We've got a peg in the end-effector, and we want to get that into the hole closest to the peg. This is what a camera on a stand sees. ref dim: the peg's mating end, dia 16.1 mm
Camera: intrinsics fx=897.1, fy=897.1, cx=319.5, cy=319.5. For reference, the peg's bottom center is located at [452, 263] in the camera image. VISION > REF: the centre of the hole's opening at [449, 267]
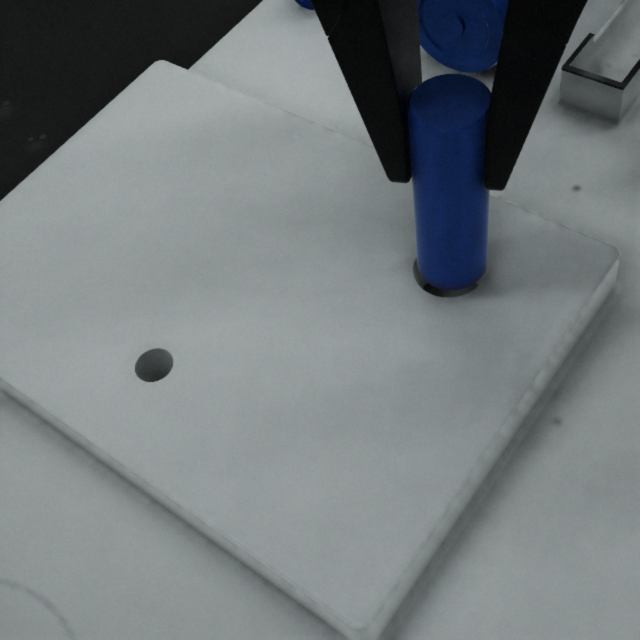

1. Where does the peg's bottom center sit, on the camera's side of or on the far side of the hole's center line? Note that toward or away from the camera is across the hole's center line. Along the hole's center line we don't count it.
camera's side
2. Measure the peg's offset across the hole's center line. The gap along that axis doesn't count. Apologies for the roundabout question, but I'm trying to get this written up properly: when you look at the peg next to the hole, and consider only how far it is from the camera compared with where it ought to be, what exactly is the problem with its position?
It's too close to the camera
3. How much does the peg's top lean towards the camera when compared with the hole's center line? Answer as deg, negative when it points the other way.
0.1
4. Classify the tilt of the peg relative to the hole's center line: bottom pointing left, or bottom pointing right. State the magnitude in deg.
0.5° left
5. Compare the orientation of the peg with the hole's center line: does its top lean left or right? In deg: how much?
0.5° right
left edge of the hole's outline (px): [413, 269]
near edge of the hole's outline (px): [450, 297]
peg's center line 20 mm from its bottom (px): [450, 206]
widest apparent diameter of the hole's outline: 72 px
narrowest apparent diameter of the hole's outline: 56 px
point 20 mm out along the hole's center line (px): [446, 211]
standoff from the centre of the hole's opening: 2.4 mm
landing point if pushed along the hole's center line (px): [452, 270]
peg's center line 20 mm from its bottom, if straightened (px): [449, 206]
